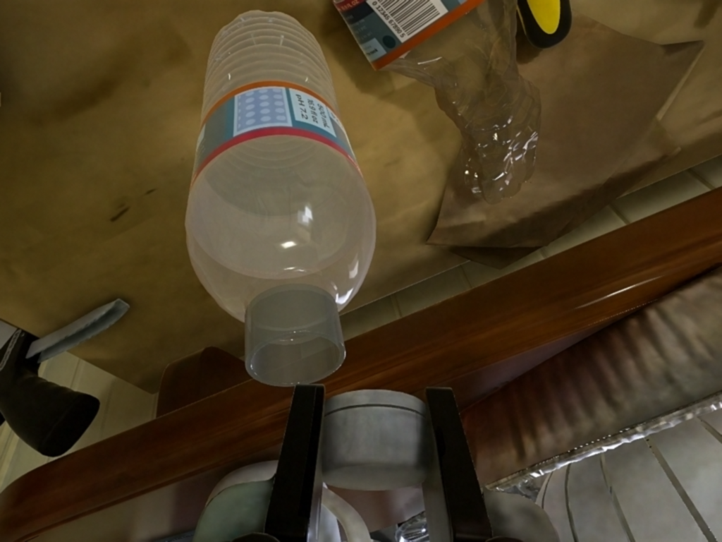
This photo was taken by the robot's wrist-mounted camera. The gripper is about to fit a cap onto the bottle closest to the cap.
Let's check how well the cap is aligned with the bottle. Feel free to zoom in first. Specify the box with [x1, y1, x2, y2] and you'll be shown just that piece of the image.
[110, 150, 500, 540]
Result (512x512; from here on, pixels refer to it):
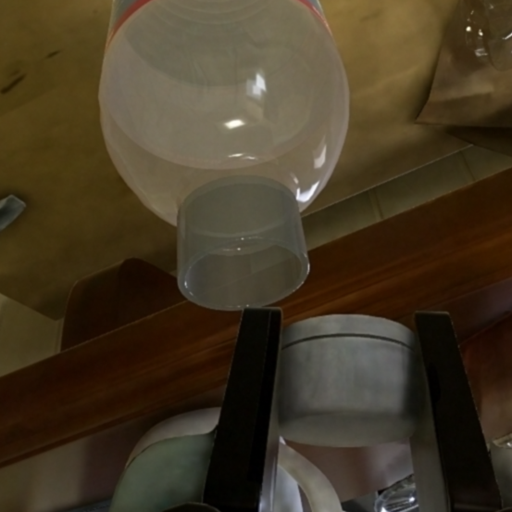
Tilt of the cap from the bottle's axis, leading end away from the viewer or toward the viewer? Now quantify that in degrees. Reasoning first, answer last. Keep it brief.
If it were straight, the cap would be seen about 65° from end-on
It's seen about 69° from end-on
Its back end leans 69 - 65 = 4° away from the viewer, so its leading end points toward the viewer
Answer: 4 degrees toward
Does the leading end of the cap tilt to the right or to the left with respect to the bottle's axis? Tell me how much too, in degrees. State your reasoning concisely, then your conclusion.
Leading end at [344, 342]
10 mm back along its center line: [346, 398]
If it were straight, that would be at [356, 396]
The difference has a component of 10.5 px to the left
At about 5.71 px/mm, that's 10.5 / 5.71 = 1.8 mm
Its back end leans asin(1.8 / 10) = 10° that way, so its leading end points to the right
Answer: 10 degrees right
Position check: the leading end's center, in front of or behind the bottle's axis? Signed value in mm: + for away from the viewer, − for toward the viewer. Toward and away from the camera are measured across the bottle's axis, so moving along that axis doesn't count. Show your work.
Leading end at [344, 342], bottle at [245, 278]
Gap along the axis ≈ 15.6 mm
Pushed straight on, it lands at [329, 271]
Its miss has a component of 8.2 px away from the viewer
Scale that way ≈ 2.68 px/mm
Offset = 8.2 / 2.68 = 3.1 mm
Answer: 3.1
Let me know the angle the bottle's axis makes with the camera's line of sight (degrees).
58
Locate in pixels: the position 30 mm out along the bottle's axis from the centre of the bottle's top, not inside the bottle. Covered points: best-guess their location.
[260, 437]
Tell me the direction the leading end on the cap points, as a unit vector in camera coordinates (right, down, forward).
[0.00, -0.77, 0.63]
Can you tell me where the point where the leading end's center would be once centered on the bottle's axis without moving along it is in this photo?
[252, 352]
